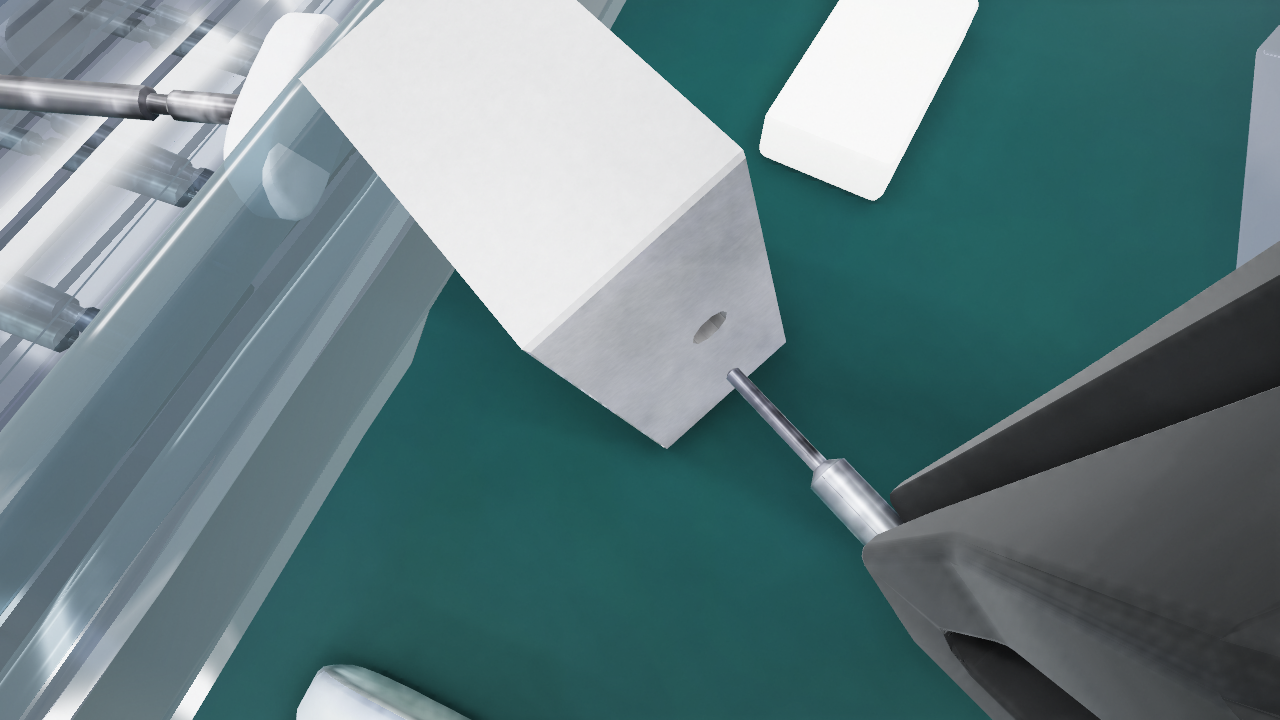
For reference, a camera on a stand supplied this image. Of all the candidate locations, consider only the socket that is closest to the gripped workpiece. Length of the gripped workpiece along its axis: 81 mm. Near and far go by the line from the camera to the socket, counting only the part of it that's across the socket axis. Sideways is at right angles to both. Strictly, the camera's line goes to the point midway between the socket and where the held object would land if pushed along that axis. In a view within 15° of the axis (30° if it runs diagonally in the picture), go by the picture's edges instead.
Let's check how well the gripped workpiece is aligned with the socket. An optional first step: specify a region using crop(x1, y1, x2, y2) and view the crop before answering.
crop(620, 280, 900, 560)
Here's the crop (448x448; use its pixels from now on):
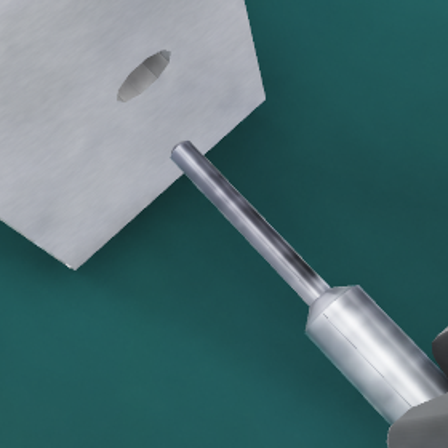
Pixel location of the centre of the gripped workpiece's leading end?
(176, 146)
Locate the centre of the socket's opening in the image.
(143, 76)
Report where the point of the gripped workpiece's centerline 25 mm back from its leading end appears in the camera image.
(383, 364)
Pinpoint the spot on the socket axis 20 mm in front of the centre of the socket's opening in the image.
(302, 241)
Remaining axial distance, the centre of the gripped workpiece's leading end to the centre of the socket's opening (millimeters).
6 mm
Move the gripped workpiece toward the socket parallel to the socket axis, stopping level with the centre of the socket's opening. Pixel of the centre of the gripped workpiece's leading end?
(128, 95)
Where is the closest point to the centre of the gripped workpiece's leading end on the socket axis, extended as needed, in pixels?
(192, 127)
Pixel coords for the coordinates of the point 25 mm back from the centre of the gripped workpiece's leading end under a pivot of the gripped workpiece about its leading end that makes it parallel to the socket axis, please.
(383, 364)
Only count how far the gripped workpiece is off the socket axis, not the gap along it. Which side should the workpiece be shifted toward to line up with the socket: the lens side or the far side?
the lens side
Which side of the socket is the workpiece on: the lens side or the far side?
the far side
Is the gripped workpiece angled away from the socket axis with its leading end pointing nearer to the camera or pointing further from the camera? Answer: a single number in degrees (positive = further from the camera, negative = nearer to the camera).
1
